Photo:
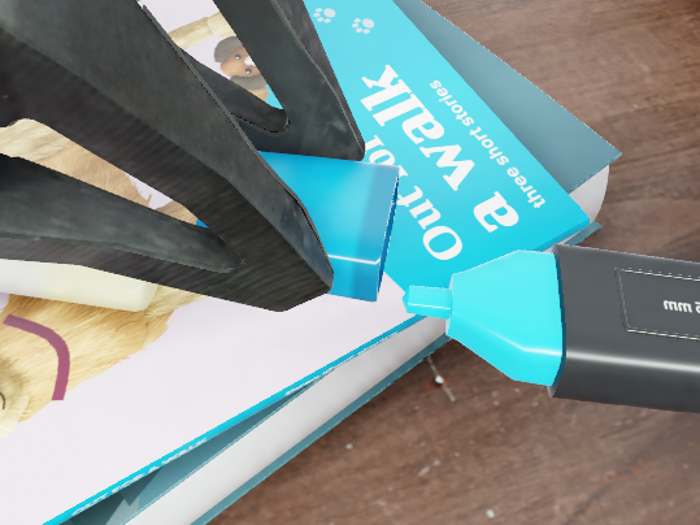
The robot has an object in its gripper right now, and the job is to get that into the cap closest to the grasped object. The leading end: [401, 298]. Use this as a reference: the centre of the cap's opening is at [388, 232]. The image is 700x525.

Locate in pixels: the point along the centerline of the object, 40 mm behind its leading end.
[637, 327]
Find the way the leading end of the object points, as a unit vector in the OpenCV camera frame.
[-0.99, -0.13, -0.07]
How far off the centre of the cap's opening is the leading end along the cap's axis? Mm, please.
4.5 mm
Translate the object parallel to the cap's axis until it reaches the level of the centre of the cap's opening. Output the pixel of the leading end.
[374, 294]
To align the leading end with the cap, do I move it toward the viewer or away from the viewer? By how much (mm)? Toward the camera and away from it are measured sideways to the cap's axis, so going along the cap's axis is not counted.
Can't tell exactly from this view: probably between 11.0 mm away and 26.0 mm away. A closer look or another angle would help.
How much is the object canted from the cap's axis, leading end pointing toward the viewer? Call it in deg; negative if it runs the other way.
5
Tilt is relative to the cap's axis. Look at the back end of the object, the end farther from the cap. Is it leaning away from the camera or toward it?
Away
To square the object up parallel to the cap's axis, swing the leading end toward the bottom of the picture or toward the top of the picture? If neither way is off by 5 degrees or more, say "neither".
neither
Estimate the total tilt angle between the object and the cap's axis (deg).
6 degrees
